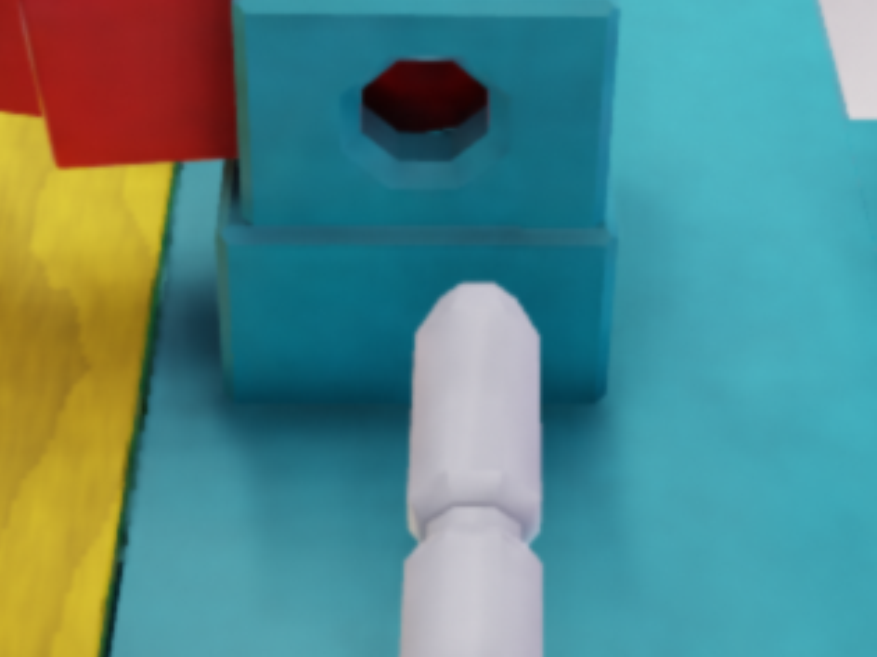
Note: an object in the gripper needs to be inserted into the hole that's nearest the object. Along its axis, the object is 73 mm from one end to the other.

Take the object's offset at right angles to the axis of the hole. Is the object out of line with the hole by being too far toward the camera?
Yes

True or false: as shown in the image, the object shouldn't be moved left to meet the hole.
False

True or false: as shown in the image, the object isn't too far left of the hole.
True

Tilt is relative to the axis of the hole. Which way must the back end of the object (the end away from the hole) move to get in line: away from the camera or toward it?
Toward it

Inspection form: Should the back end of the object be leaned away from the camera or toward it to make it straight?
The back end should be leaned 3° toward the camera.
